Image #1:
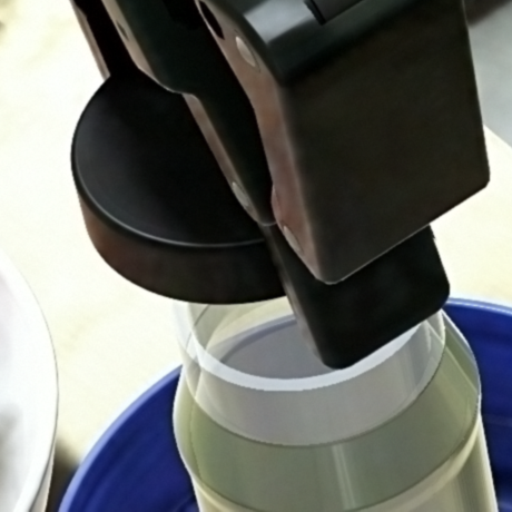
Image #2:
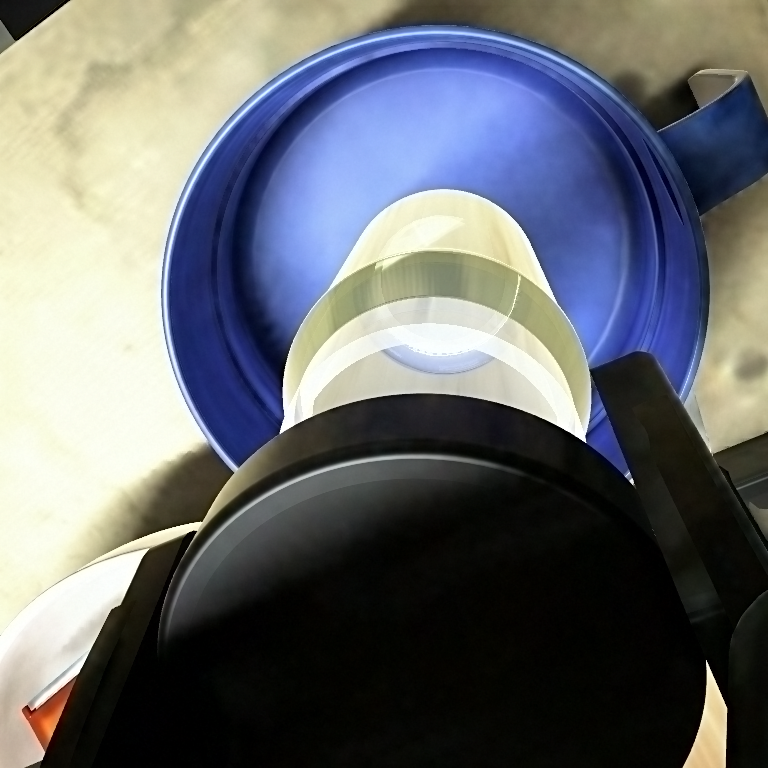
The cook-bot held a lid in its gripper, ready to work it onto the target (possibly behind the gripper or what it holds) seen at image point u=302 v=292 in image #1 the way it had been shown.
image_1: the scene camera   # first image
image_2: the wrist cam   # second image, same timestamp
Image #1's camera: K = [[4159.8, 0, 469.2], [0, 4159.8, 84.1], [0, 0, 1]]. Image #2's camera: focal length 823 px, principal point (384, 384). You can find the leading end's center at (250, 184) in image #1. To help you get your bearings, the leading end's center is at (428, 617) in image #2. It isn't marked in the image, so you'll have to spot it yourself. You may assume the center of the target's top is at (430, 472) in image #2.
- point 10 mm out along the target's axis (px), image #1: (292, 246)
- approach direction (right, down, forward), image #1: [0.12, 0.72, 0.68]
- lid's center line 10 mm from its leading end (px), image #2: (423, 684)
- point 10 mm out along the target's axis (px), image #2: (427, 511)
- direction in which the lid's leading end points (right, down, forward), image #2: [0.09, -0.36, 0.93]
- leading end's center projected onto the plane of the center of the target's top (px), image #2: (434, 500)
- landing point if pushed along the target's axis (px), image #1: (276, 299)
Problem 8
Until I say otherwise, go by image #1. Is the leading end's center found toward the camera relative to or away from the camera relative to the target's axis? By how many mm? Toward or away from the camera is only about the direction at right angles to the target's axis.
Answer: toward, 0.3 mm
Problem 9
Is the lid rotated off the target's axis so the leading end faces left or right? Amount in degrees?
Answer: 0°
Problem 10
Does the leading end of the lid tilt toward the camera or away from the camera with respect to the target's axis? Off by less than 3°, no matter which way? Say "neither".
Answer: neither
